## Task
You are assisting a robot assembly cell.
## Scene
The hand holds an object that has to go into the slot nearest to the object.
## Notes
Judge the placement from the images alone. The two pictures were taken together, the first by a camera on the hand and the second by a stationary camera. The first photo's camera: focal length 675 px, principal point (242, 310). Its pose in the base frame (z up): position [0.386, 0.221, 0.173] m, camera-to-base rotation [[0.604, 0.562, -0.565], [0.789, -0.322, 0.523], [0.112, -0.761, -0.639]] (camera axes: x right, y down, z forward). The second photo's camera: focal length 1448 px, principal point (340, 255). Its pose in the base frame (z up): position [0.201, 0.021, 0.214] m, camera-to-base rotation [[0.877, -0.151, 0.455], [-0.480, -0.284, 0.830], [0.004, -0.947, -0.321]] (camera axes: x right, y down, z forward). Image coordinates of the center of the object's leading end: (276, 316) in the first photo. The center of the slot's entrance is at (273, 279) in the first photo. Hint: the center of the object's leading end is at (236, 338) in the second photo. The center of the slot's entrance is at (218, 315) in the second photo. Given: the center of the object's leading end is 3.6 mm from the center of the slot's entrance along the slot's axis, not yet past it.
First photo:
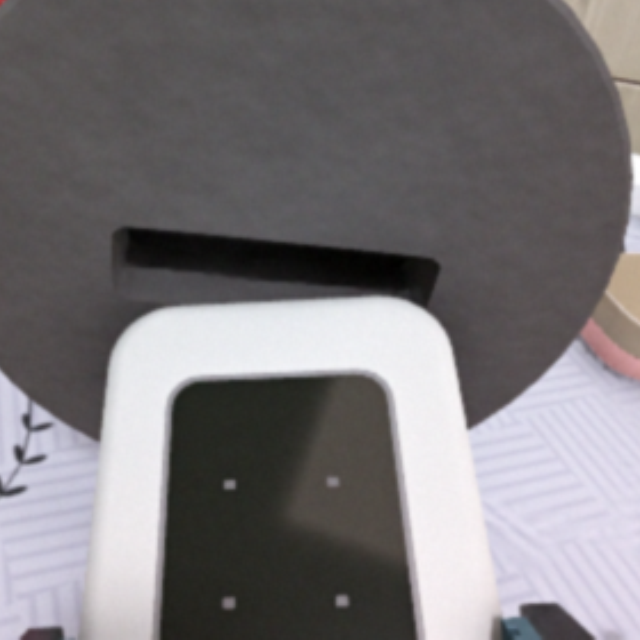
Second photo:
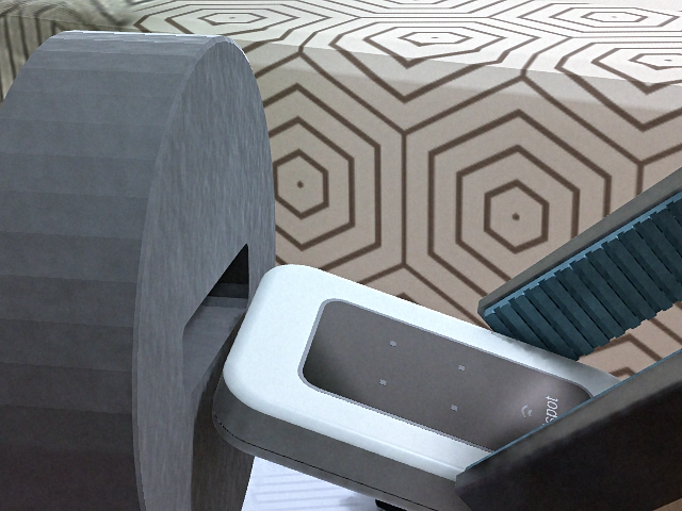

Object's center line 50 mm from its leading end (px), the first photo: (287, 620)
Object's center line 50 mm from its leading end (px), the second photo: (452, 415)
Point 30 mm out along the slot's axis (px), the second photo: (355, 324)
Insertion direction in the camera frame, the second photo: [-0.99, -0.06, 0.16]
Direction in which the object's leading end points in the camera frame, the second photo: [-0.94, -0.34, 0.00]
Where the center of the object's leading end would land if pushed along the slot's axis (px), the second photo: (220, 337)
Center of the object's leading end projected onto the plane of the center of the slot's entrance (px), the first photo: (276, 303)

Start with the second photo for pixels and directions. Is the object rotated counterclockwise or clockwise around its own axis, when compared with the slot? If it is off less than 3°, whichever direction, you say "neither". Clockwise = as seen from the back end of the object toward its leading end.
Counterclockwise

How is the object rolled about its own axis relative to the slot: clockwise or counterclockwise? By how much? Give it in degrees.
Counterclockwise, 11°

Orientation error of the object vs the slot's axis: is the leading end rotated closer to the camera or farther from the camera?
Closer

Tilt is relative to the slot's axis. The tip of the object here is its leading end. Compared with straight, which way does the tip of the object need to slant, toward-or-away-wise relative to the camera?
Away from the camera

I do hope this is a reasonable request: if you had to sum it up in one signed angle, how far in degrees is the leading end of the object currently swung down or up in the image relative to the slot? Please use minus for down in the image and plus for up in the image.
+16°

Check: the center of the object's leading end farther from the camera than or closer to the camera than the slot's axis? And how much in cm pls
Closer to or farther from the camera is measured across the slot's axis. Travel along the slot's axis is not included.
Farther, 0.33 cm

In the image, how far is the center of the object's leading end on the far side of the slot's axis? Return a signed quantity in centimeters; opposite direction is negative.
0.33
